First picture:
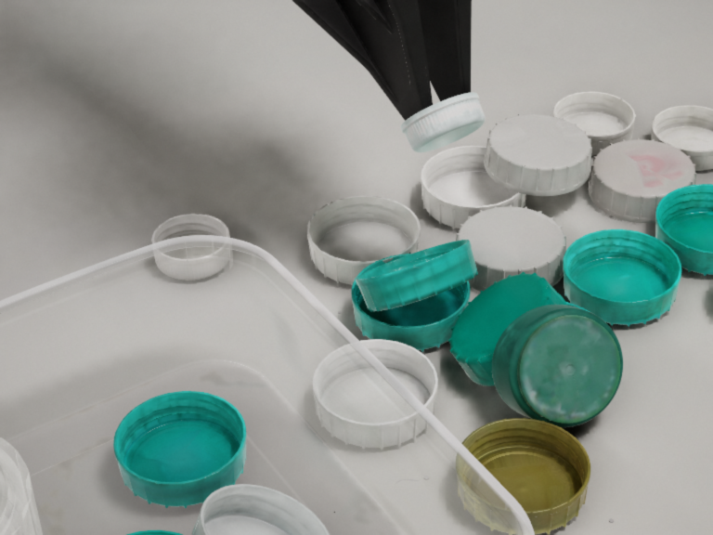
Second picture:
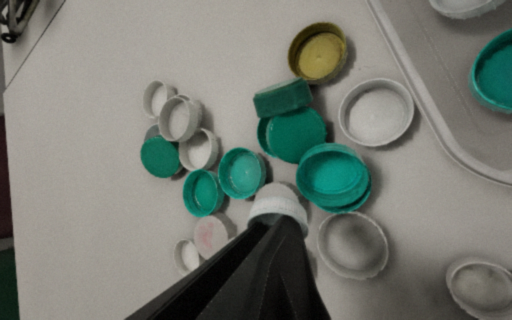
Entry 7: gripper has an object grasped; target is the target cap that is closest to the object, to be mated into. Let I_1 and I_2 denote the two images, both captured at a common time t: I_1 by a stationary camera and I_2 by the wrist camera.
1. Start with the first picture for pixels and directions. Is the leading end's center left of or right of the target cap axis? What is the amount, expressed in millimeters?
Right, 25.2 mm
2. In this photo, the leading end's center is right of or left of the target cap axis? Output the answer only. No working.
Right
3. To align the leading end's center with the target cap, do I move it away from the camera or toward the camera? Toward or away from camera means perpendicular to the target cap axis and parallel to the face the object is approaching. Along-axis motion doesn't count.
Away
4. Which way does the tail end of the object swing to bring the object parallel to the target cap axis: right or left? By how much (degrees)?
Right, 4°
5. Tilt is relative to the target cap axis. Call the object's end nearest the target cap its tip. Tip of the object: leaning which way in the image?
Right
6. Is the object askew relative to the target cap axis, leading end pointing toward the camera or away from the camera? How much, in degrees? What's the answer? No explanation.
Toward, 11°
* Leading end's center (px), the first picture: [450, 137]
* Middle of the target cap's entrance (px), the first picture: [412, 259]
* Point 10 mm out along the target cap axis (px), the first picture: [402, 231]
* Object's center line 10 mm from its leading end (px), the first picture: [438, 110]
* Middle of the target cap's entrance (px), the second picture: [330, 180]
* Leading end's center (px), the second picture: [278, 211]
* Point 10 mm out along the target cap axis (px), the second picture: [331, 191]
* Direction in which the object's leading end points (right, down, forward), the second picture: [0.14, -0.68, 0.72]
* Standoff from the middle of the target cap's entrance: 34.7 mm
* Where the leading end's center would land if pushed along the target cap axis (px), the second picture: [287, 171]
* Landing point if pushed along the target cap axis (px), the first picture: [484, 236]
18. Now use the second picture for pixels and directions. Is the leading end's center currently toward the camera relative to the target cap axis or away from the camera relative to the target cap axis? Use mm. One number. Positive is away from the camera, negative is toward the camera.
-4.1
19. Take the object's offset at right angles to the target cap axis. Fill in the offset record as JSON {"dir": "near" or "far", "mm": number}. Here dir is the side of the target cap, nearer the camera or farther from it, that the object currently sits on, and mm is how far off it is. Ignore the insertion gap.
{"dir": "near", "mm": 4.1}
